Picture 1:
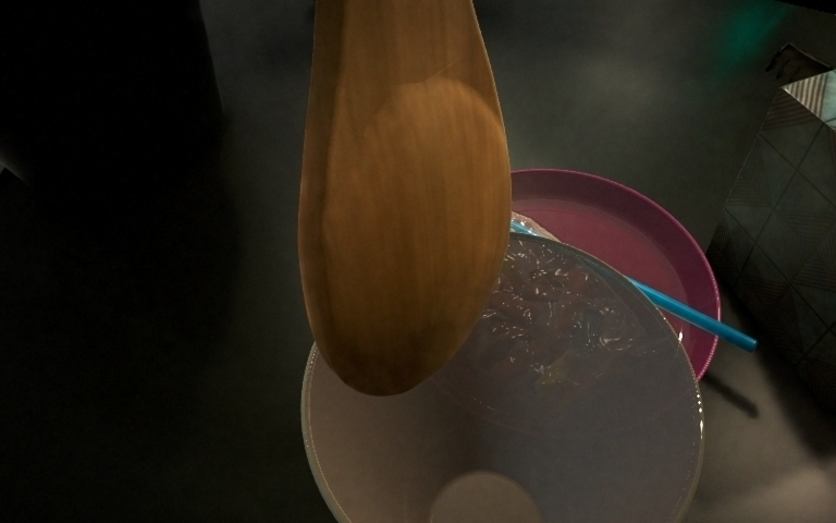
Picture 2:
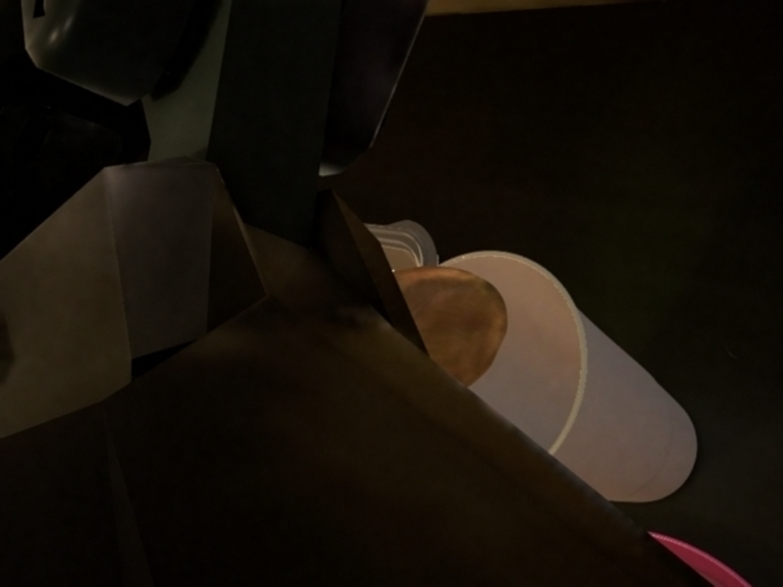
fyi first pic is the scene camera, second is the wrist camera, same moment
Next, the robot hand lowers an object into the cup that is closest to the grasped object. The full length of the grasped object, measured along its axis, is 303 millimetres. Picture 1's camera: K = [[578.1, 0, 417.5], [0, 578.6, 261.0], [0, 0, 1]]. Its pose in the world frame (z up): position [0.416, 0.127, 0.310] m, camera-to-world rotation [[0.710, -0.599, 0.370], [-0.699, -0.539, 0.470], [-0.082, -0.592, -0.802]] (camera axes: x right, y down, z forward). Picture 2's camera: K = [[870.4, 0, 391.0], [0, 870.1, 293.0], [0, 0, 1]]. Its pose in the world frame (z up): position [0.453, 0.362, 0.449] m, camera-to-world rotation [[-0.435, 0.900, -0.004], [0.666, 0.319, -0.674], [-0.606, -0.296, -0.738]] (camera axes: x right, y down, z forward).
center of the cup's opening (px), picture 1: (494, 382)
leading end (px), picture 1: (422, 372)
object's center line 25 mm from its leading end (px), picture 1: (411, 298)
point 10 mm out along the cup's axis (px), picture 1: (495, 364)
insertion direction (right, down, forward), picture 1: [0.08, 0.59, 0.80]
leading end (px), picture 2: (493, 345)
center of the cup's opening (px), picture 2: (467, 369)
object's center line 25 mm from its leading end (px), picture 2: (461, 341)
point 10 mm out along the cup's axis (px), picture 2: (453, 363)
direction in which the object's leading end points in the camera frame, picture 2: [0.55, 0.11, 0.83]
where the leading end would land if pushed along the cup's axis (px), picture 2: (504, 351)
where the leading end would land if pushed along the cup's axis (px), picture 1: (424, 386)
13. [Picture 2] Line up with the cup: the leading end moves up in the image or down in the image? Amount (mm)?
12 mm down
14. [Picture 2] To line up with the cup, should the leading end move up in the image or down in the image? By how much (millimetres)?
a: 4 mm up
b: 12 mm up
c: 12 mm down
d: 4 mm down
c
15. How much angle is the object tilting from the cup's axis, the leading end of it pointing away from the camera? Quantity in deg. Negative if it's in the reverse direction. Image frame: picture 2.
9
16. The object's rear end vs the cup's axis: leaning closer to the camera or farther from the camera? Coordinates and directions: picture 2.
closer
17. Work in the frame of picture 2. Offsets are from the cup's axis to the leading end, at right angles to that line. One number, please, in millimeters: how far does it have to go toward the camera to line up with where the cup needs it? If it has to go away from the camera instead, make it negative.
-12 mm
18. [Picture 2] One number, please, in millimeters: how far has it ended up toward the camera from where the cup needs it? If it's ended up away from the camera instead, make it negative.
+12 mm
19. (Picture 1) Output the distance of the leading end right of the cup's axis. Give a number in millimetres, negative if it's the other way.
-17
